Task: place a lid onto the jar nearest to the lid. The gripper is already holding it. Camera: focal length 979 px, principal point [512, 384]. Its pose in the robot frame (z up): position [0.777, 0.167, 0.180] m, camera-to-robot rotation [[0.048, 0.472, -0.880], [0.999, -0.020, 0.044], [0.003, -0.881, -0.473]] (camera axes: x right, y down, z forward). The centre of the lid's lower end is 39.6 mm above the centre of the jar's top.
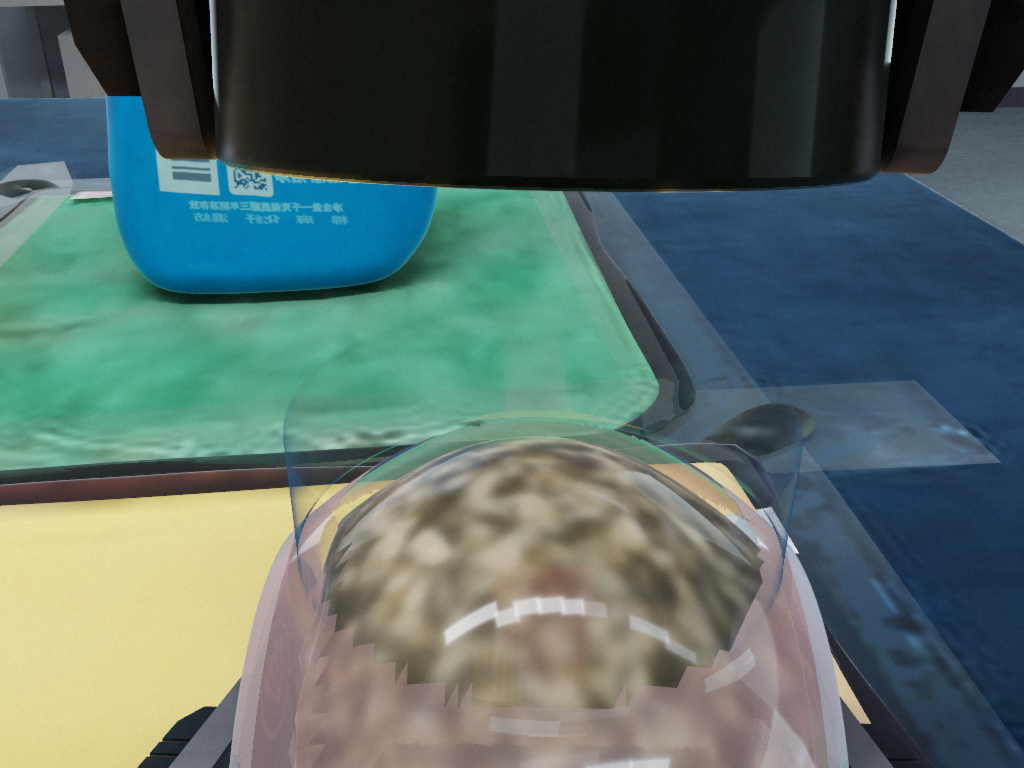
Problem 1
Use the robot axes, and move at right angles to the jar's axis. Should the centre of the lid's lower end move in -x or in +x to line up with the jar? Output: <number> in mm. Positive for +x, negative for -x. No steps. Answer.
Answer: -0.3
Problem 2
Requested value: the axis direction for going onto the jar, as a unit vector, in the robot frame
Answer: [0.00, 0.00, -1.00]
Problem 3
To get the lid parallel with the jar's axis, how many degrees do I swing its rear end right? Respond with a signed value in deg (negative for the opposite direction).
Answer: -1
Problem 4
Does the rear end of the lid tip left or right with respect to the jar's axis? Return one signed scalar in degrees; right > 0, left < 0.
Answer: +1
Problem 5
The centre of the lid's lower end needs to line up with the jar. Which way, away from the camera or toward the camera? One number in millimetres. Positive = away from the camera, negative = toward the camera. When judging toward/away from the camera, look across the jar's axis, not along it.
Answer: +0.4
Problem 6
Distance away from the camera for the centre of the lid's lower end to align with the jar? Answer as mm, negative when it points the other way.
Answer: +0.4
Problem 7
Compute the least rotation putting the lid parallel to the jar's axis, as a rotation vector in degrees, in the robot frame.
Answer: [2, 12, 0]
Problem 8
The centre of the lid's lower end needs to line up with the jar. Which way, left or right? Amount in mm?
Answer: right, 0.2 mm
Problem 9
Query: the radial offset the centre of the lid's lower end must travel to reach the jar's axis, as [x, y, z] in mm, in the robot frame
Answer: [-0.3, 0.3, 0.0]
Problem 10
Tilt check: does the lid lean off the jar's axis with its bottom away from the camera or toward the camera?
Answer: toward
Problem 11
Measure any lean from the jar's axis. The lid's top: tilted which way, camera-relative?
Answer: Away from the camera.
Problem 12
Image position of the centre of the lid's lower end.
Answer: [544, 165]
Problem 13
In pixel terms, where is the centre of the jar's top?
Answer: [540, 483]
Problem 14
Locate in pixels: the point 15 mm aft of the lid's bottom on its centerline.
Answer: [549, 10]
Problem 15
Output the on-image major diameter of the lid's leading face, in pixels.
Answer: 659 px
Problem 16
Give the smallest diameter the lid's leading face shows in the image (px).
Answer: 41 px
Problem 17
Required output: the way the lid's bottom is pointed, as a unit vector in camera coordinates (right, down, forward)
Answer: [-0.02, 0.96, 0.27]
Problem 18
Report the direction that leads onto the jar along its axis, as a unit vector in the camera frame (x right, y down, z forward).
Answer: [0.00, 0.88, 0.47]
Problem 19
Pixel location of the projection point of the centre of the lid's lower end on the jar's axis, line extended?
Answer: [547, 164]
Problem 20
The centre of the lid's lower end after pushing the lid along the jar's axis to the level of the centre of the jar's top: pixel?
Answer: [538, 485]
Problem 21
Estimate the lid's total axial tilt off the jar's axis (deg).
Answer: 12°
